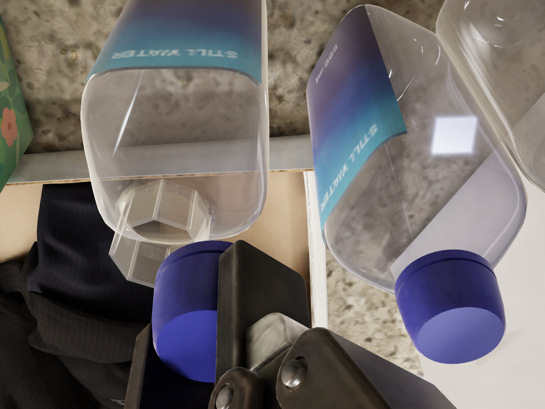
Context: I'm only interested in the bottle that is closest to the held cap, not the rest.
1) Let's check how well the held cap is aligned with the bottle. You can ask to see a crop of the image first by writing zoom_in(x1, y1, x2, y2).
zoom_in(50, 80, 370, 400)
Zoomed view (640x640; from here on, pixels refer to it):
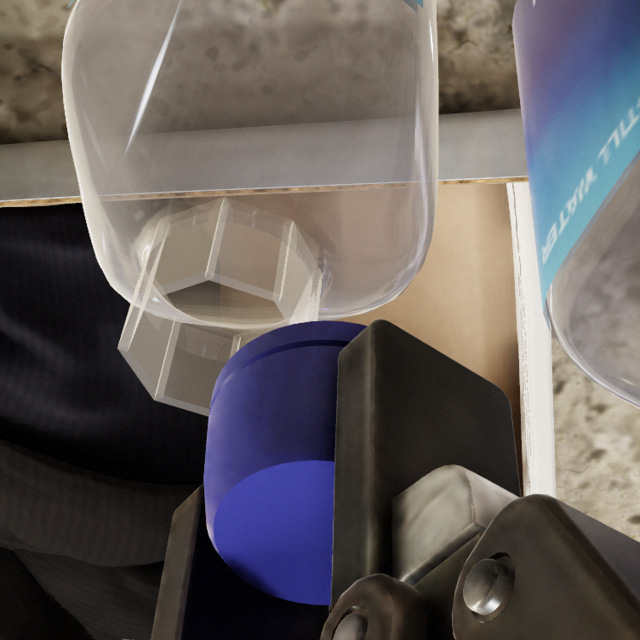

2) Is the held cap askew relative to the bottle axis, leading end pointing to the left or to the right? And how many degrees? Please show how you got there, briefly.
Leading end at (333, 409)
20 mm back along its center line: (321, 526)
If it were straight, that would be at (324, 526)
The difference has a component of 2.5 px to the left
At about 8.48 px/mm, that's 2.5 / 8.48 = 0.3 mm
Its back end leans asin(0.3 / 20) = 1° that way, so its leading end points to the right
=> 1° right

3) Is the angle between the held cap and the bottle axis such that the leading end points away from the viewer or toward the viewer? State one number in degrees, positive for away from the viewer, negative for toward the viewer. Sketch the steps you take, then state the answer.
If it were straight, the held cap would be seen about 43° from end-on
It's seen about 44° from end-on
Its back end leans 44 - 43 = 1° away from the viewer, so its leading end points toward the viewer
=> -1

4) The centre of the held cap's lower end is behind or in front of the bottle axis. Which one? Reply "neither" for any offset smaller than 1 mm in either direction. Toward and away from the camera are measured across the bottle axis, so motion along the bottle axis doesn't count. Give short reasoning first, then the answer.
Leading end at (333, 409), bottle at (216, 349)
Gap along the axis ≈ 8.3 mm
Pushed straight on, it lands at (336, 367)
Its miss has a component of 2.7 px away from the viewer
Scale that way ≈ 5.59 px/mm
Offset = 2.7 / 5.59 = 0.5 mm
=> neither

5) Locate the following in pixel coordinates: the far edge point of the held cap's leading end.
(318, 492)

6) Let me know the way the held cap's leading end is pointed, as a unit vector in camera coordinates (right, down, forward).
[0.00, -0.59, 0.81]

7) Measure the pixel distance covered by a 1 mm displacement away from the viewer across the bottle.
5.6

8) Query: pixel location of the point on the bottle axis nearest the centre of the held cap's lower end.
(208, 391)
